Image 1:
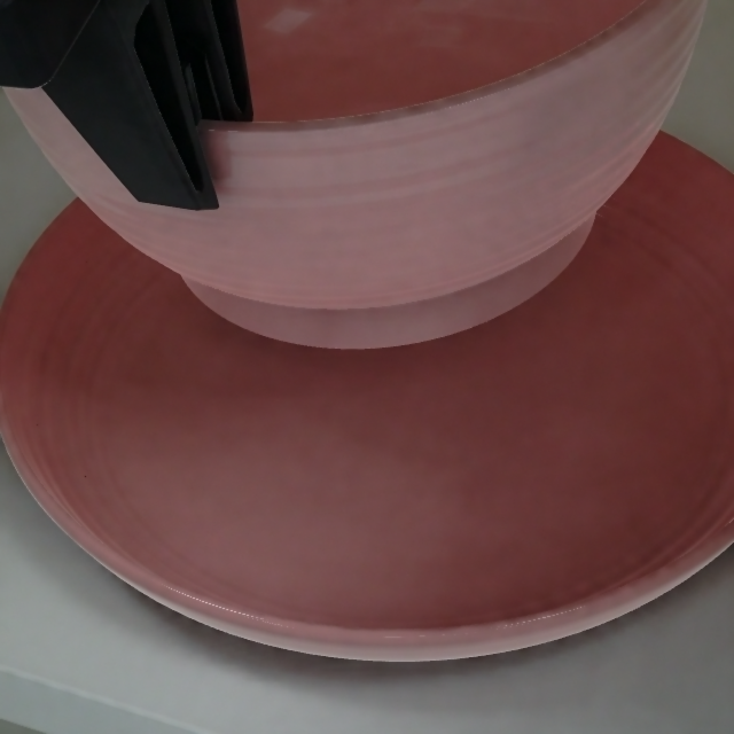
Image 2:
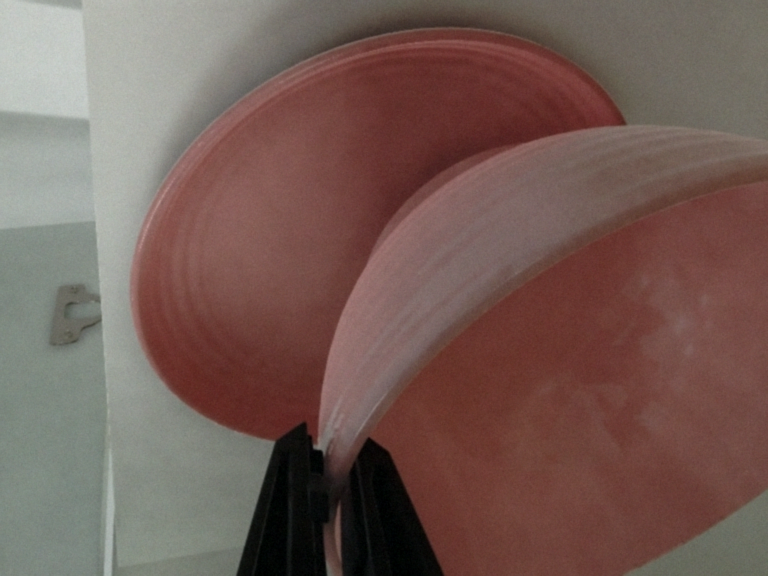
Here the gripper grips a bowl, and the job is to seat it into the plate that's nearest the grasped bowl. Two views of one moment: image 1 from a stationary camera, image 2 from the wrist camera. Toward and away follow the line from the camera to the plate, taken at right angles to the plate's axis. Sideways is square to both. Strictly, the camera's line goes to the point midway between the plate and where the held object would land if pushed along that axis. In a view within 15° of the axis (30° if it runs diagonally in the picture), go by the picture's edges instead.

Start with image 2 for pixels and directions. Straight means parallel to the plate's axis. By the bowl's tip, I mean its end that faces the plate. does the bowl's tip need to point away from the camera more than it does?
no
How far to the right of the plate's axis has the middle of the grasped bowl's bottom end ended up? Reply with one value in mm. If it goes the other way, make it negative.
28.8
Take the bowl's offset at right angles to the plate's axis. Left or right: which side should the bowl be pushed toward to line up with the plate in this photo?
left
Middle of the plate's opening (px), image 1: [408, 321]
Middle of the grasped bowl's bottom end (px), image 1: [383, 209]
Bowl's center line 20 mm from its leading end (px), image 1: [371, 133]
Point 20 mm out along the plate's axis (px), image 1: [405, 245]
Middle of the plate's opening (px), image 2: [407, 294]
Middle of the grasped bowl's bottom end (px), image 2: [494, 272]
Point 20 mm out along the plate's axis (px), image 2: [427, 337]
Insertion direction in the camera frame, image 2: [-0.29, -0.66, 0.69]
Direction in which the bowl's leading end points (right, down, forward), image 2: [-0.29, -0.60, 0.75]
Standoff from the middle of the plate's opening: 6.8 mm
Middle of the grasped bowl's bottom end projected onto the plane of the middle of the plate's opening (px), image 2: [486, 260]
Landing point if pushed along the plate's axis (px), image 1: [384, 234]
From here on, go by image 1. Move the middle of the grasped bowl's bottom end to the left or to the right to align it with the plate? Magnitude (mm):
4.4 mm right
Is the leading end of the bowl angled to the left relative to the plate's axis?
No
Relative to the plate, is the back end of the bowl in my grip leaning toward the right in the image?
No
